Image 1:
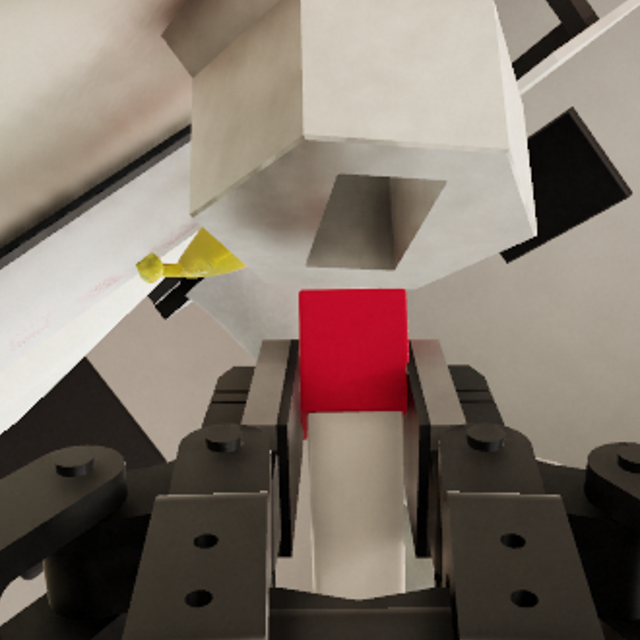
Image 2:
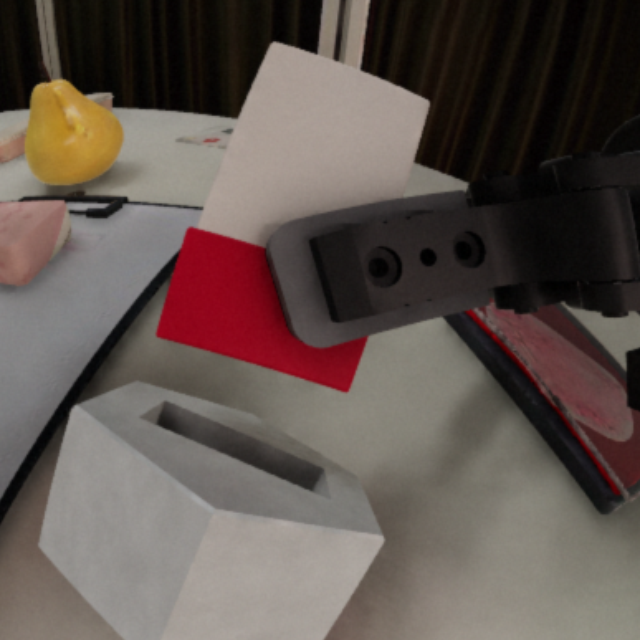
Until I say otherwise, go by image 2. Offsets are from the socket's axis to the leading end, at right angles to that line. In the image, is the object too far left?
Yes
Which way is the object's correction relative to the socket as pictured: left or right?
Right
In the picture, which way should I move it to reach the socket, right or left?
right
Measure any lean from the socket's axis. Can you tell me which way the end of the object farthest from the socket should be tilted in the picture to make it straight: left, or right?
Right
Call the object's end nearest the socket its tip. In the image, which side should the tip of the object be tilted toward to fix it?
Left
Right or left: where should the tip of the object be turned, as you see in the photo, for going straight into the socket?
left
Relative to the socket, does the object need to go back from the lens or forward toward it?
Forward toward the lens, 4.0 mm.
